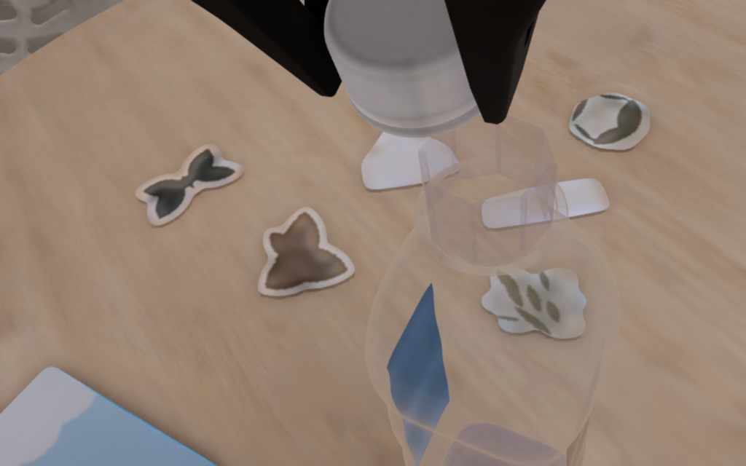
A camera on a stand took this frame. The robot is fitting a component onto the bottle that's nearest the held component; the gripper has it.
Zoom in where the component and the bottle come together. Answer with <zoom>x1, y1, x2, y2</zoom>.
<zoom>210, 0, 630, 420</zoom>
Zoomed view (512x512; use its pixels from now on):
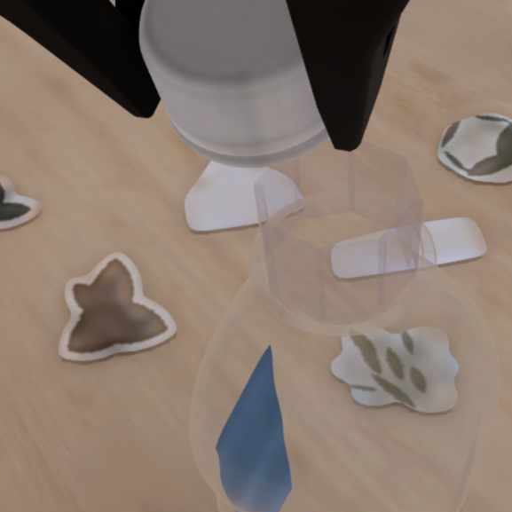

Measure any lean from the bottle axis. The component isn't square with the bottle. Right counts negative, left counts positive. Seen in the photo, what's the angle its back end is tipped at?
4.1°

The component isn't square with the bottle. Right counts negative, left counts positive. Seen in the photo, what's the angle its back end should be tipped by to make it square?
-4.1°

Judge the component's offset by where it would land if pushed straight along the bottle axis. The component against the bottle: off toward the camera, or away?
away

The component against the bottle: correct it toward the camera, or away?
toward the camera

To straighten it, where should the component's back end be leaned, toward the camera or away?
It should be leaned away from the camera.

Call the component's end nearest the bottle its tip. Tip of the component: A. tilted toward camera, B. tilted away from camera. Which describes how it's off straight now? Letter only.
B

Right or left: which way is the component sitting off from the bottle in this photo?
left

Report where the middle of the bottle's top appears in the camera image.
(335, 191)

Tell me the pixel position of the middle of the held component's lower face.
(263, 95)

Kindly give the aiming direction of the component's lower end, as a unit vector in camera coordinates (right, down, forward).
[0.23, 0.43, 0.87]

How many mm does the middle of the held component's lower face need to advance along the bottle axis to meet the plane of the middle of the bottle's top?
6.4 mm

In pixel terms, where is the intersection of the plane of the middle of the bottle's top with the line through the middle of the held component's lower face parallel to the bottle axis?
(266, 125)

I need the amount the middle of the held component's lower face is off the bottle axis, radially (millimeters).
21.1
